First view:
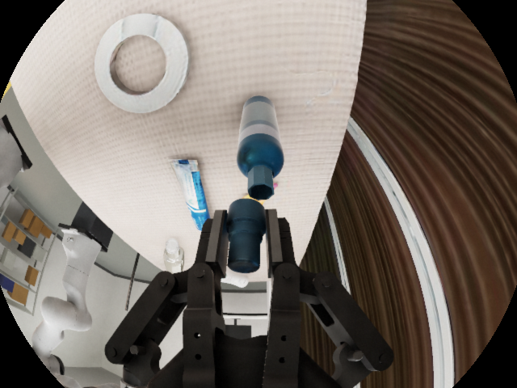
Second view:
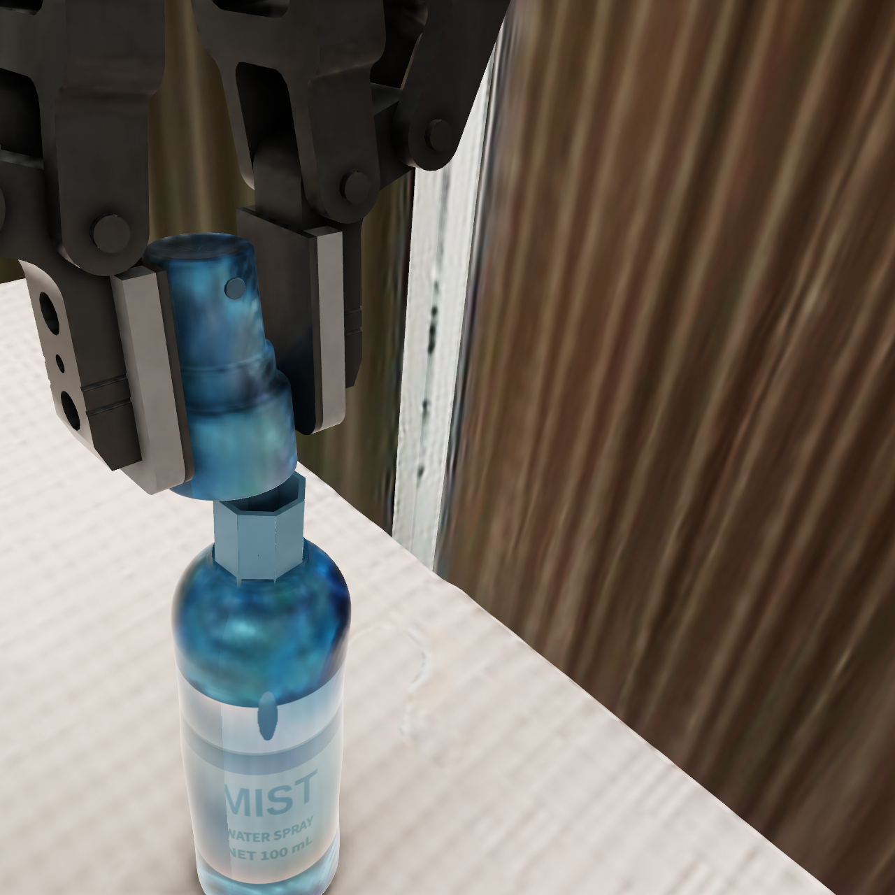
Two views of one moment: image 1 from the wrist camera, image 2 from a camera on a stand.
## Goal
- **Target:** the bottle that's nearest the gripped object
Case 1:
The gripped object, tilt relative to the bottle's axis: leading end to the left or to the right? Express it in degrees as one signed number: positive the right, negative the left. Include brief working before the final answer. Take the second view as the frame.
Leading end at (229, 468)
30 mm back along its center line: (212, 313)
If it were straight, that would be at (223, 322)
The difference has a component of 11.0 px to the left
At about 6.24 px/mm, that's 11.0 / 6.24 = 1.8 mm
Its rear end leans asin(1.8 / 30) = 3° that way, so its leading end points to the right
Answer: 3
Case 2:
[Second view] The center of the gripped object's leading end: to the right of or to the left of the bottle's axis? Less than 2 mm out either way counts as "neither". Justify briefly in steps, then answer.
Leading end at (229, 468), bottle at (260, 486)
Gap along the axis ≈ 11.7 mm
Pushed straight on, it lands at (230, 517)
Its miss has a component of 29.9 px to the left
Scale that way ≈ 5.25 px/mm
Offset = 29.9 / 5.25 = 5.7 mm
Answer: Left
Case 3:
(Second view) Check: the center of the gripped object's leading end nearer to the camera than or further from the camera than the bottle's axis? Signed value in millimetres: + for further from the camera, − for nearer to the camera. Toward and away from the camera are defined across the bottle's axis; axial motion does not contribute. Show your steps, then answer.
The second view: leading end at (229, 468), bottle at (260, 486)
The first view: leading end at (247, 210), bottle at (261, 192)
Let g be the gap along the axis, d the offset away from the second view's camera, and s the offset to the right in the second view
s ≈ -5.7 mm
In the second view it looks 3.4 mm out along the axis: 0.79 g + 0.62 d + 0.01 s = 3.4
In the first view it looks 12.0 mm out along the axis: 0.76 g - 0.55 d + 0.35 s = 12.0
Solving: g = 11.7 mm, d = -9.3 mm
Answer: -9.3
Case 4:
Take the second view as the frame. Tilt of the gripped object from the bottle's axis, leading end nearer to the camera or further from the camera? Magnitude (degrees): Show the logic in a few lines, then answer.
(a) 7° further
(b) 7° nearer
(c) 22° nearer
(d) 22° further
If it were straight, the gripped object would be seen about 53° from end-on
It's seen about 60° from end-on
Its rear end leans 60 - 53 = 7° further from the camera, so its leading end points nearer to the camera
Answer: b
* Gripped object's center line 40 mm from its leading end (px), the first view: (245, 265)
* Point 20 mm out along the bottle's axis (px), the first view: (261, 216)
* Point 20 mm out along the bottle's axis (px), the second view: (258, 402)
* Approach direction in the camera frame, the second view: [-0.11, 0.81, 0.57]
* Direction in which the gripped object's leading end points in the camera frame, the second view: [-0.03, 0.87, 0.49]
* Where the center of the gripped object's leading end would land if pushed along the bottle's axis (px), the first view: (247, 197)
